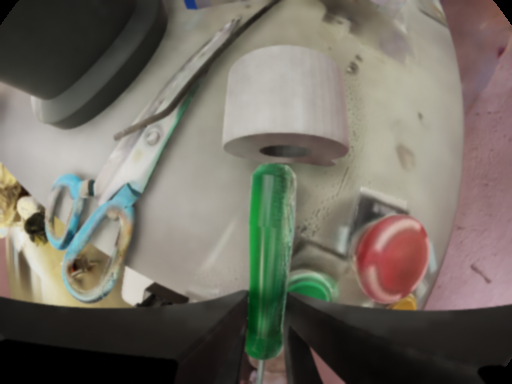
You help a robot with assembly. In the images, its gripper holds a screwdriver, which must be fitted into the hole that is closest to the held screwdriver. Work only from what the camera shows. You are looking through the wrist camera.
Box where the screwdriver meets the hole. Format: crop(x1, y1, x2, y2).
crop(150, 100, 360, 310)
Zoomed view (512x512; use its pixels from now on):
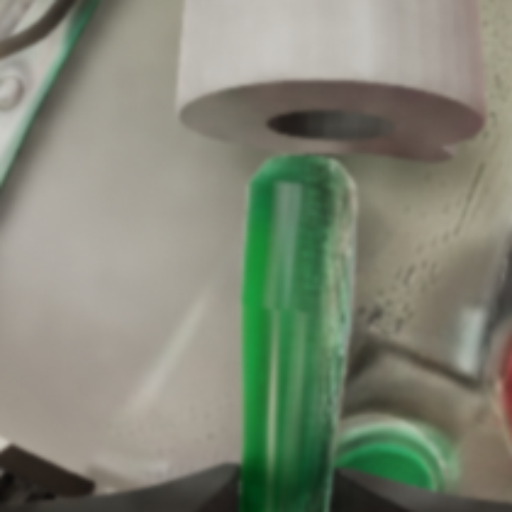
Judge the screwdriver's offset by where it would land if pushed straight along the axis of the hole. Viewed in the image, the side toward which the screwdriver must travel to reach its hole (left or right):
Right
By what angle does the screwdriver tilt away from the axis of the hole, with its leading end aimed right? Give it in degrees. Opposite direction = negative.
0
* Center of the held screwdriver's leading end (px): (303, 157)
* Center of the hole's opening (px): (331, 127)
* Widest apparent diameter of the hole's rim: 129 px
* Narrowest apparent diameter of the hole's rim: 30 px
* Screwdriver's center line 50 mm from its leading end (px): (284, 497)
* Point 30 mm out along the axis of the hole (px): (323, 340)
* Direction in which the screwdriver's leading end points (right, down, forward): [0.05, -1.00, 0.03]
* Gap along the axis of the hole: 5 mm
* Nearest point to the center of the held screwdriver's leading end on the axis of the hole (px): (330, 159)
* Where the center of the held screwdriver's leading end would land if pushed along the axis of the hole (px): (304, 124)
